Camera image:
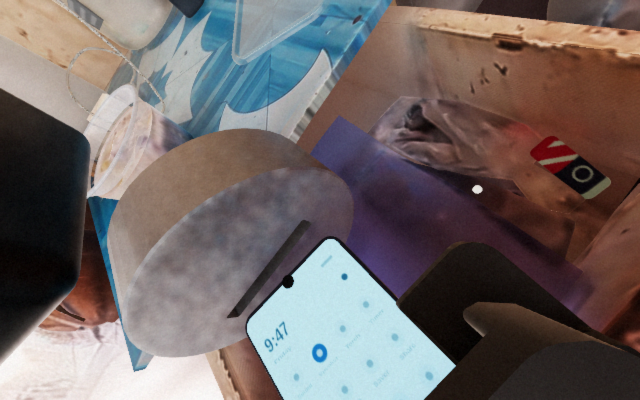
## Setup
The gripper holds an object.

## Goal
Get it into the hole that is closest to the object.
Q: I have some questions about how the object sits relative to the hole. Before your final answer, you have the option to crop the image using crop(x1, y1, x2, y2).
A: crop(160, 80, 480, 400)
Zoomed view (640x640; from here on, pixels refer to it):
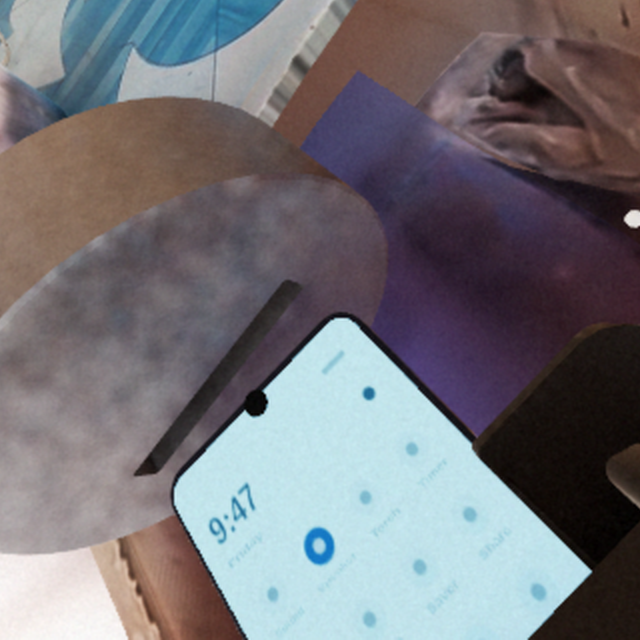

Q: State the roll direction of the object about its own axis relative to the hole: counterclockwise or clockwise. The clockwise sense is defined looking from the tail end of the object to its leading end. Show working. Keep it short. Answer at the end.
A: Across its leading end, its midline runs from [176, 477] to [335, 311]
Matched to the hole, that would run from [187, 476] to [329, 308]
So it's rolled about 8° clockwise
So: clockwise

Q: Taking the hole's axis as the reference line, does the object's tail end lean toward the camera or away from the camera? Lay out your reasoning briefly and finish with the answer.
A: If it were straight, the object would be seen about 63° from end-on
It's seen about 67° from end-on
Its tail end leans 67 - 63 = 4° away from the camera, so its leading end points toward the camera
So: away

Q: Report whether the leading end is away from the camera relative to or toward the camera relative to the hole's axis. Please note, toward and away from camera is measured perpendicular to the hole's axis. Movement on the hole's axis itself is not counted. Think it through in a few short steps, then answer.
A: Leading end at [256, 394], hole at [218, 381]
Gap along the axis ≈ 9.9 mm
Pushed straight in, it lands at [237, 370]
Its miss has a component of 3.4 px away from the camera
Scale that way ≈ 1.77 px/mm
Offset = 3.4 / 1.77 = 1.9 mm
So: away

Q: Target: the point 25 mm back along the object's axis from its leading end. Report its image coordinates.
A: [311, 468]

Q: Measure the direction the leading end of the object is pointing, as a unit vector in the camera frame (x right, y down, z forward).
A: [-0.62, -0.59, 0.51]

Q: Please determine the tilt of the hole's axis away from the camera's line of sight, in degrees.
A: 59

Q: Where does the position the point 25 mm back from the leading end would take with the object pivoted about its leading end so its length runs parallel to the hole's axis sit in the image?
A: [310, 466]
